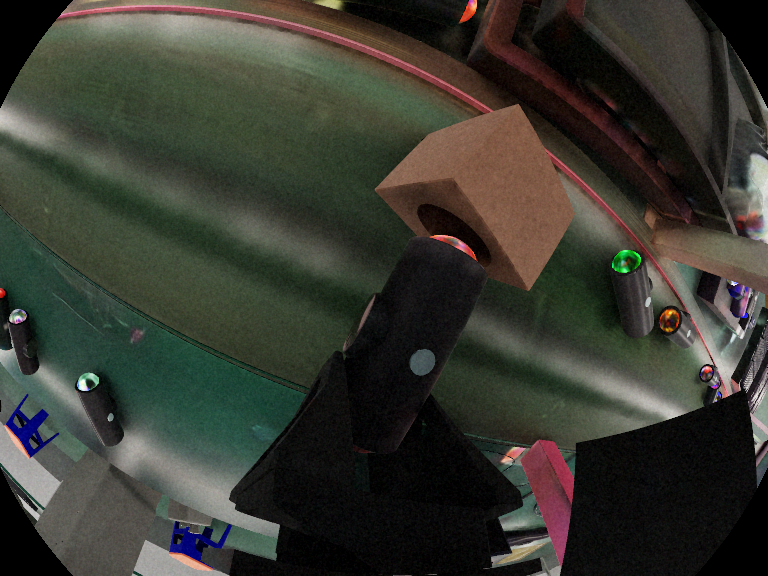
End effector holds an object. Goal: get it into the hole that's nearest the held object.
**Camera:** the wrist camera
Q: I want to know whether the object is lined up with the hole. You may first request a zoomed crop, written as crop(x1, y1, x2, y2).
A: crop(260, 130, 590, 460)
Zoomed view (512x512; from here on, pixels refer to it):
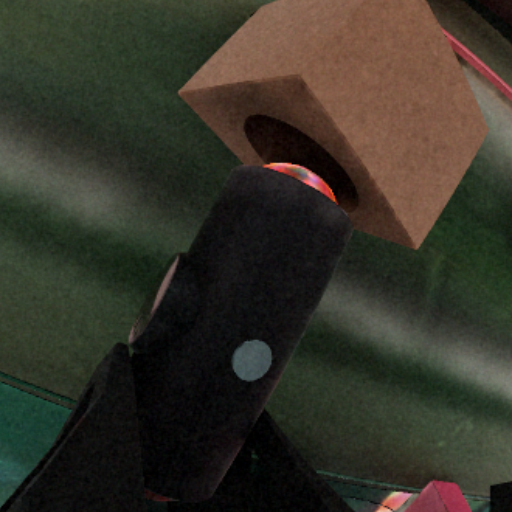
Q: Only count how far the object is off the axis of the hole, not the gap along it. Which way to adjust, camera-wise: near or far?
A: Far.
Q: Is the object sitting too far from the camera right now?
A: No
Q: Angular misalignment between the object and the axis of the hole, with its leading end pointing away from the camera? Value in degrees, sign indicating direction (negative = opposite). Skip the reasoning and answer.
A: 1
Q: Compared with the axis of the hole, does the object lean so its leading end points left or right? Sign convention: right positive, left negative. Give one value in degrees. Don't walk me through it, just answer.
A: -12
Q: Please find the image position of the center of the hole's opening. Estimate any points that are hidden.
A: (299, 165)
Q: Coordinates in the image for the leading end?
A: (305, 173)
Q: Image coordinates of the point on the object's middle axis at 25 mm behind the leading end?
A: (272, 240)
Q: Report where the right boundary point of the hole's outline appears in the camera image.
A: (354, 211)
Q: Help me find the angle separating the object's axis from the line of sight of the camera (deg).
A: 69
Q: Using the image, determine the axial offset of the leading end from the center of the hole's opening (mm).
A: 2.2
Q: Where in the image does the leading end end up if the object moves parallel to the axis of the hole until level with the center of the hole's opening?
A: (309, 168)
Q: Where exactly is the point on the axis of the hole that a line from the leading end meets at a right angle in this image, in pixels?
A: (295, 170)
